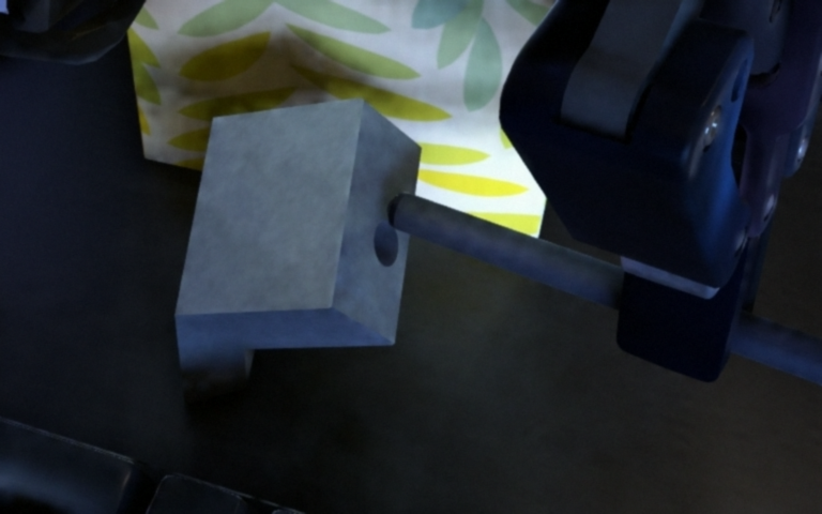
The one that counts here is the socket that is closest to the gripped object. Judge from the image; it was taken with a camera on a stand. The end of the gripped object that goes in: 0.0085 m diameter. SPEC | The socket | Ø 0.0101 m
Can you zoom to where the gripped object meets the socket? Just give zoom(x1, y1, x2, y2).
zoom(370, 120, 560, 310)
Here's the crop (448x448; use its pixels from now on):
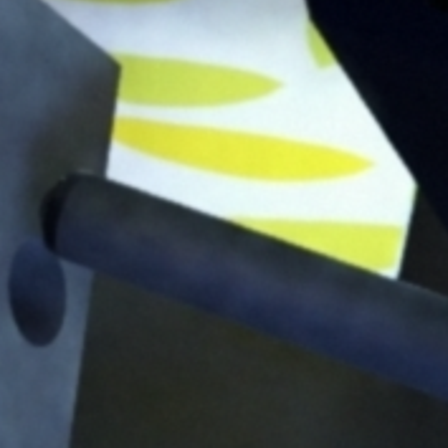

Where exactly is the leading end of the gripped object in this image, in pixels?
[45, 204]

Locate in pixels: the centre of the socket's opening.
[37, 292]

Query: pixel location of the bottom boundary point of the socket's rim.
[42, 346]

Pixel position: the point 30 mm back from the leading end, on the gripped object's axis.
[335, 308]

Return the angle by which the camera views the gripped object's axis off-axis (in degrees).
65 deg

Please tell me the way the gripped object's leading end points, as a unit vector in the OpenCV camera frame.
[-0.86, -0.32, 0.40]

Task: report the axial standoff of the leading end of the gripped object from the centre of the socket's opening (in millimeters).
1.4 mm

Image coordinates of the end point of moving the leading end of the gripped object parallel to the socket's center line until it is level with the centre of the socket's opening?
[31, 205]

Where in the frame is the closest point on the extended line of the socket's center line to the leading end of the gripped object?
[51, 291]

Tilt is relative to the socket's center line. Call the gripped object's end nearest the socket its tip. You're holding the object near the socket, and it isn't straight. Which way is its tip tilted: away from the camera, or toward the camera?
toward

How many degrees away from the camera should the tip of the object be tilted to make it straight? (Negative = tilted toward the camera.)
5°

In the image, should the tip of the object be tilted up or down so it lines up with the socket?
down

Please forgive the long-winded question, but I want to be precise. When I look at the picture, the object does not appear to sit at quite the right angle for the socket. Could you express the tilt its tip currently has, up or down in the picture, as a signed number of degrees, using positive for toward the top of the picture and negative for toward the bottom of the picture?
+22°
